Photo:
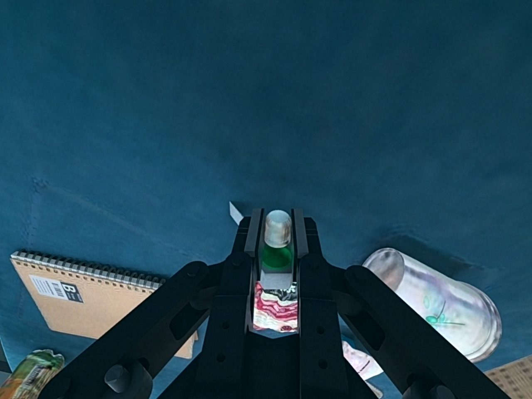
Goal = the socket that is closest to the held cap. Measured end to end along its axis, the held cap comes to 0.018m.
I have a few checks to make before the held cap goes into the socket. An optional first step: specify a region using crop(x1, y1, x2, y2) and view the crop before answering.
crop(240, 200, 340, 300)
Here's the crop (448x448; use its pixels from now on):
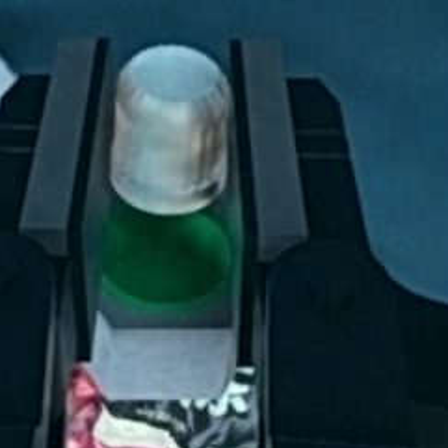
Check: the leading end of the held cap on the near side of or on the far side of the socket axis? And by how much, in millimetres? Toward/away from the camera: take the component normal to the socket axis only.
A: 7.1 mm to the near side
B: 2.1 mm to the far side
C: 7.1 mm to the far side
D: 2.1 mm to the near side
D
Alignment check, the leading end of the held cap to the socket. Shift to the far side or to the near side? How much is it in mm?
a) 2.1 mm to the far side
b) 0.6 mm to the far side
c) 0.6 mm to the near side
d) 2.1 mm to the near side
a
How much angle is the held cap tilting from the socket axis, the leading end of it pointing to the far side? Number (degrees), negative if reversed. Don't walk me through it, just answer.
+1
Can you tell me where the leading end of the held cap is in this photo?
[168, 173]
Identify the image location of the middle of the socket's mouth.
[164, 250]
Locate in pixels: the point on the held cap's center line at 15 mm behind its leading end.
[173, 89]
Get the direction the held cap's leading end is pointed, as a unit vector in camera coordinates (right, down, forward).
[-0.02, 0.83, 0.56]
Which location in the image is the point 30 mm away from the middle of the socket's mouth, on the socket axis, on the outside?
[179, 93]
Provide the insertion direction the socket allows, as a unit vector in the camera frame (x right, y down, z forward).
[-0.04, 0.84, 0.55]
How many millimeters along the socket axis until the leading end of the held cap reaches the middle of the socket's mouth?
17.6 mm
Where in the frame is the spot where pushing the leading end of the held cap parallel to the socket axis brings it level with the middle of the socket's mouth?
[160, 261]
